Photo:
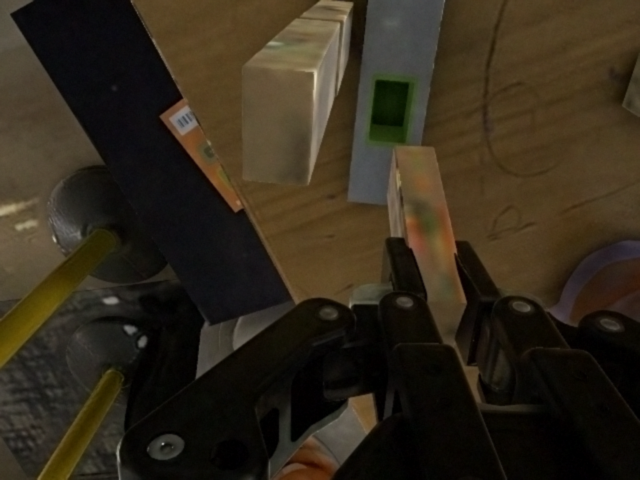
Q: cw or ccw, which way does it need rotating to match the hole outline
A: cw
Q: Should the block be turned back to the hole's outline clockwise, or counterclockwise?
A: clockwise
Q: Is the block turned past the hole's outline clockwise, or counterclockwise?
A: counterclockwise
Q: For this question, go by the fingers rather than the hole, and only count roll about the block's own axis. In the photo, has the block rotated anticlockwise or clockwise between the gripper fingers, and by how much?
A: It has rotated 2° anticlockwise between the fingers.
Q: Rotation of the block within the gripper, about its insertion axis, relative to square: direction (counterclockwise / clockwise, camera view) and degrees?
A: counterclockwise, 2°
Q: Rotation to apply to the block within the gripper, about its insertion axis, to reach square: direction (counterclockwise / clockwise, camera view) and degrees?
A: clockwise, 2°
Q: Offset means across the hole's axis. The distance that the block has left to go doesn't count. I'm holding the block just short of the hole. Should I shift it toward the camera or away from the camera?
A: I should shift it toward the camera.
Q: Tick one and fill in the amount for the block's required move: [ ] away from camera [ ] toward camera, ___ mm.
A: Toward camera, 16.1 mm
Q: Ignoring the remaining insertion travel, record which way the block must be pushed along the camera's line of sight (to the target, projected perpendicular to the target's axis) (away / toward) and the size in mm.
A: Toward, 16.1 mm
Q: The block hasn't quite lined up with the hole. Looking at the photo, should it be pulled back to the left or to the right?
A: It should be pulled back to the left.
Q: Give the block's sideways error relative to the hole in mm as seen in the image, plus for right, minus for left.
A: +4.3 mm
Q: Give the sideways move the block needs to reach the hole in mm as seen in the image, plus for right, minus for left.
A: -4.3 mm
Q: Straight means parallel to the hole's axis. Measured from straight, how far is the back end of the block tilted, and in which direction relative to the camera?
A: 16°, away from the camera
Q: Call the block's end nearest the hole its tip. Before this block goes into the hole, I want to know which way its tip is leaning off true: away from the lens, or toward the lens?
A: Toward the lens
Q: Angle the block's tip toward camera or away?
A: away
